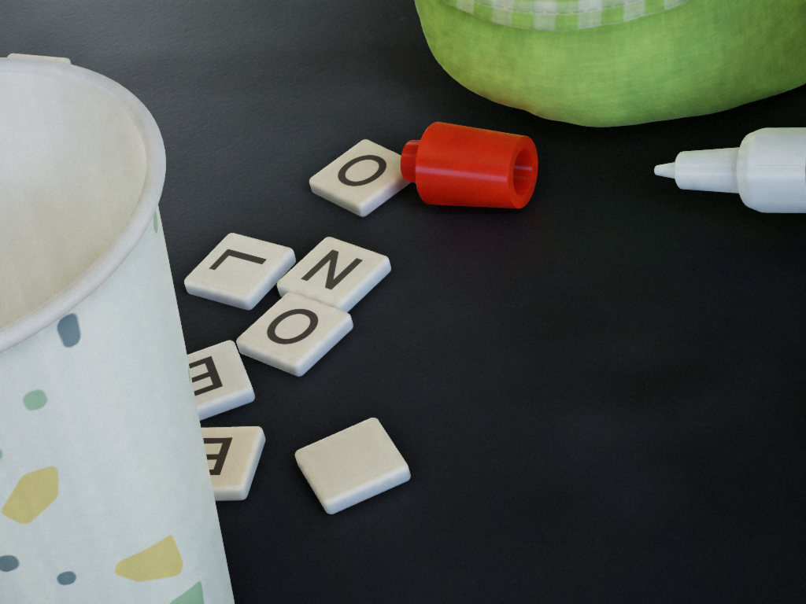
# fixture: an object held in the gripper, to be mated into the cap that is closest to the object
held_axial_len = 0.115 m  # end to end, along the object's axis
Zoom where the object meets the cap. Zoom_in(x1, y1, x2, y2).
zoom_in(386, 0, 806, 420)
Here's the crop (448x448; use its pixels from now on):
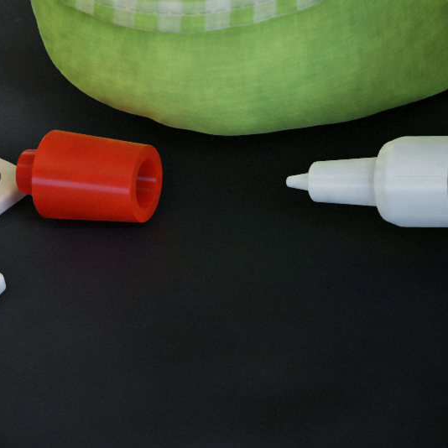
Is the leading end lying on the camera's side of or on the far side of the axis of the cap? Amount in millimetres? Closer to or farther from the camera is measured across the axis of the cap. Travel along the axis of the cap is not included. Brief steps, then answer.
Leading end at (287, 181), cap at (146, 183)
Gap along the axis ≈ 30.8 mm
Pushed straight in, it lands at (148, 167)
Its miss has a component of 0.3 px away from the camera
Scale that way ≈ 1.96 px/mm
Offset = 0.3 / 1.96 = 0.2 mm
Answer: far side, 0.2 mm
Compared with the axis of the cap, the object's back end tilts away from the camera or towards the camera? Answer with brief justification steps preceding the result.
If it were straight, the object would be seen about 69° from end-on
It's seen about 65° from end-on
Its back end leans 69 - 65 = 4° towards the camera, so its leading end points away from the camera
Answer: towards
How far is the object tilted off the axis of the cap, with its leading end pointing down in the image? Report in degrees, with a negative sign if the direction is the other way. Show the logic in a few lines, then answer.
Leading end at (287, 181)
30 mm back along its center line: (425, 181)
If it were straight, that would be at (429, 195)
The difference has a component of 13.8 px up in the image
At about 5.08 px/mm, that's 13.8 / 5.08 = 2.7 mm
Its back end leans asin(2.7 / 30) = 5° that way, so its leading end points down in the image
Answer: 5
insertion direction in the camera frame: [-0.89, -0.11, 0.44]
